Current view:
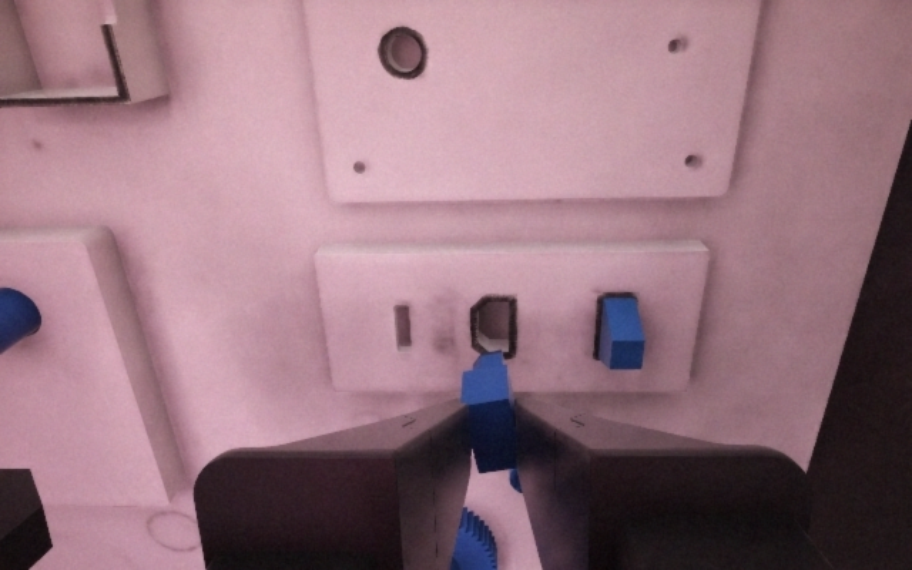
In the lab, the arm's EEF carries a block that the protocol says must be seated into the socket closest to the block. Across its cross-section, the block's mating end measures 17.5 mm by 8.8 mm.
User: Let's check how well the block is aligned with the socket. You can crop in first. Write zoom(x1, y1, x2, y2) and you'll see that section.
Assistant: zoom(400, 270, 600, 470)
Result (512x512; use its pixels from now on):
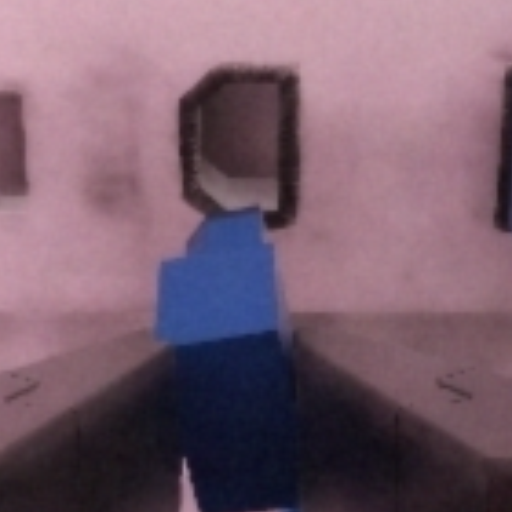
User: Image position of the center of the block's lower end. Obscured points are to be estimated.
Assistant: [236, 278]
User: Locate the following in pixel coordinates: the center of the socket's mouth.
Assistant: [239, 149]
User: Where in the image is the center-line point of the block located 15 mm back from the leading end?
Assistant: [237, 362]
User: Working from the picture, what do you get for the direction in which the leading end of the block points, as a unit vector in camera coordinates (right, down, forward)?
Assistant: [0.05, -0.41, 0.91]
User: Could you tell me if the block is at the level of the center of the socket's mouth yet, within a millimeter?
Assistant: no
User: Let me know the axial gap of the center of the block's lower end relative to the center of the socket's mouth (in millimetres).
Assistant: 22.1 mm
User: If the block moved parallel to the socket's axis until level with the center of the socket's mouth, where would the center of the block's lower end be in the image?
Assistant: [234, 175]
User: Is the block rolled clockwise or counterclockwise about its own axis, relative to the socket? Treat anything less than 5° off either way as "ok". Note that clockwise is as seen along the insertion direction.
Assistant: counterclockwise
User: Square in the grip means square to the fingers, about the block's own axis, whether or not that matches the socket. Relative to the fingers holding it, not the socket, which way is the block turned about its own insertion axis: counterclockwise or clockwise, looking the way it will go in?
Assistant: Counterclockwise
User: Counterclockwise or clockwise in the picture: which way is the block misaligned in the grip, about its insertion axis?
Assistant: counterclockwise
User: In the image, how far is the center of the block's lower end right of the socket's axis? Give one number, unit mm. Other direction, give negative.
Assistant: -0.7
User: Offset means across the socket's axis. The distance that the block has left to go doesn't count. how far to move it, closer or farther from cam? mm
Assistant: closer, 3.8 mm
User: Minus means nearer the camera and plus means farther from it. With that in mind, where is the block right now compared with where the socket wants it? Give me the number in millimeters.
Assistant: +3.8 mm
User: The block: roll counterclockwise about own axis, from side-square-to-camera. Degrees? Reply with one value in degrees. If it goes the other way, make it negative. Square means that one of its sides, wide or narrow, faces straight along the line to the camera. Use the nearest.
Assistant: 11
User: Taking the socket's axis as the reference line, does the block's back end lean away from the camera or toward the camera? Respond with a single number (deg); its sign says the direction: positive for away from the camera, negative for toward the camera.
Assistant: -1
